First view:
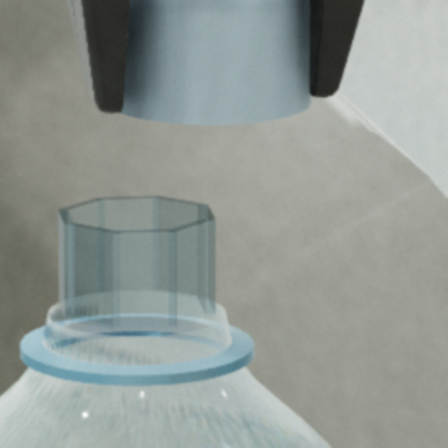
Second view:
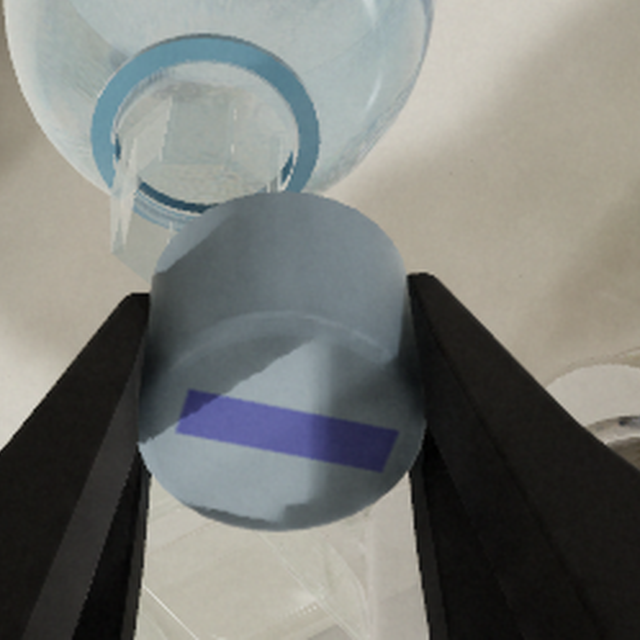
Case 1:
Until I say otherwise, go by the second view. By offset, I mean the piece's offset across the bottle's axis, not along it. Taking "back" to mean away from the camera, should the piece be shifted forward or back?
back

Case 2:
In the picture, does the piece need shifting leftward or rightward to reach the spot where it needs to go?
It needs shifting leftward.

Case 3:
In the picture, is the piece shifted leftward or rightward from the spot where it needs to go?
It's shifted rightward.

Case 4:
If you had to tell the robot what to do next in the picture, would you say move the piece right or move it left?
I'd say move it left.
